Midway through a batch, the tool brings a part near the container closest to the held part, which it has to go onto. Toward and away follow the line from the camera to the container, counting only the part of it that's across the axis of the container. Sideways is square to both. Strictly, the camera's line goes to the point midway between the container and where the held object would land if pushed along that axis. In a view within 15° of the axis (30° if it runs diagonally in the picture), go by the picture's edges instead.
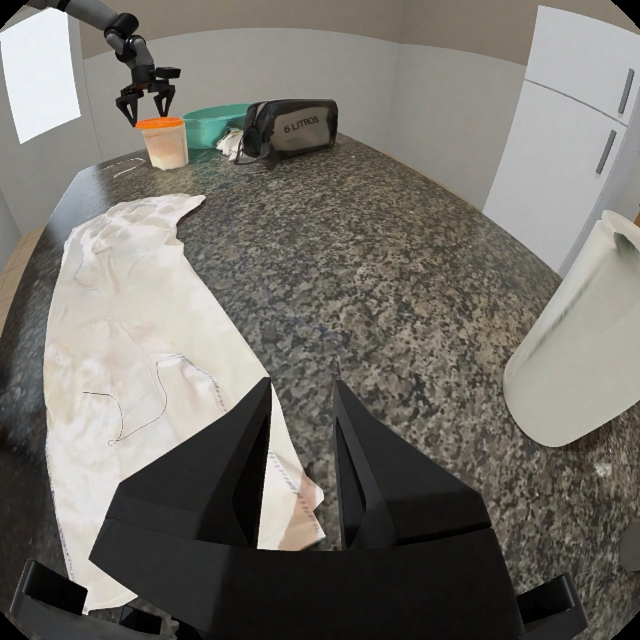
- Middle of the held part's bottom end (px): (159,124)
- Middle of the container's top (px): (163,127)
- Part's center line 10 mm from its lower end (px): (159,120)
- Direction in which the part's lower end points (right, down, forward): [-0.18, 0.70, 0.69]
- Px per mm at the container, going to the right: 0.4
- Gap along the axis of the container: 10.6 mm
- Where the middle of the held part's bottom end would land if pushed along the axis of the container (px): (159,129)
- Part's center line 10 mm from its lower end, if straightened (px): (158,120)
